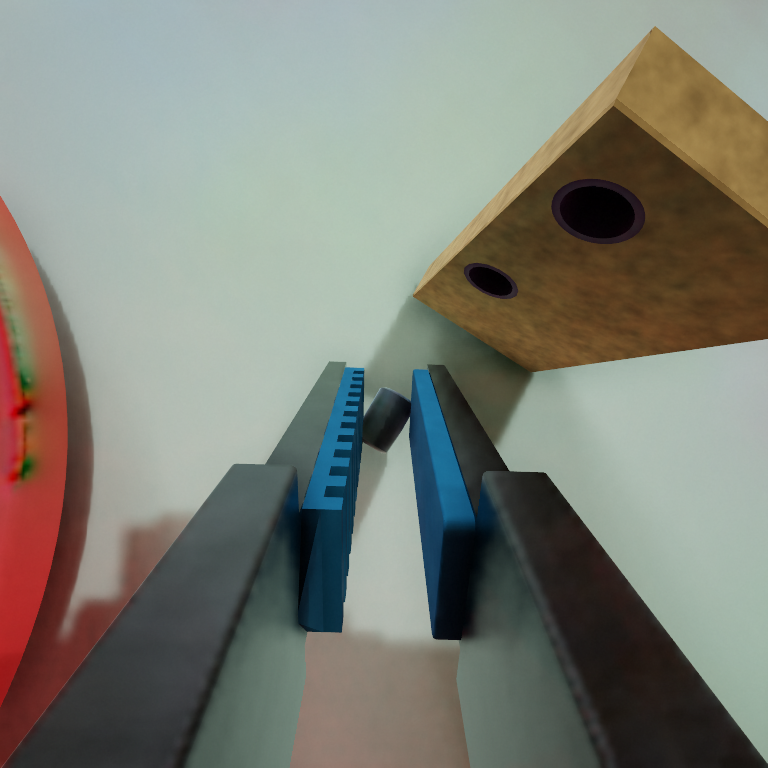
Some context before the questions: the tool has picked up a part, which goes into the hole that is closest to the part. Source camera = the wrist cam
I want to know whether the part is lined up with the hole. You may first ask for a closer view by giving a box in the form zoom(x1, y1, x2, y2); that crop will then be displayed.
zoom(320, 200, 590, 470)
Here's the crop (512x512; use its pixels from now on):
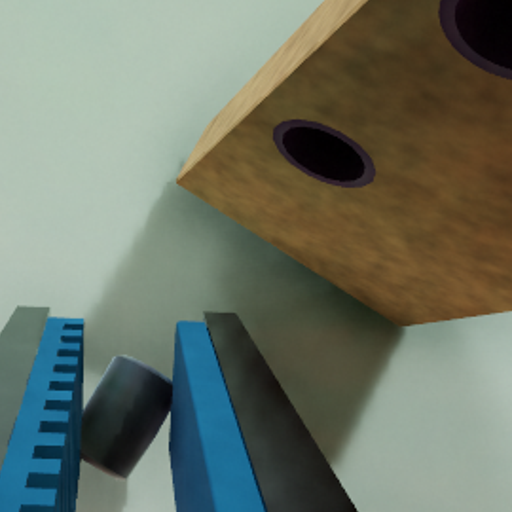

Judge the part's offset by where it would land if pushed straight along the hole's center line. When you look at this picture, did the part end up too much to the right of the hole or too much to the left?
left

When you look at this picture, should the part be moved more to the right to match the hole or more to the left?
right

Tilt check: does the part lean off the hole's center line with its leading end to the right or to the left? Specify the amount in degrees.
right, 1°

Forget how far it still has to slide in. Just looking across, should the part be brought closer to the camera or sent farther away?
closer
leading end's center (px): x=149, y=370
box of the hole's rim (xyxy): [282, 126, 365, 181]
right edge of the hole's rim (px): x=363, y=175
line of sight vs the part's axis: 82°
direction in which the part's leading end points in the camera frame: [0.50, -0.85, 0.14]
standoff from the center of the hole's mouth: 29.6 mm
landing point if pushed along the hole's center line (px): x=270, y=154
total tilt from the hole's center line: 1°
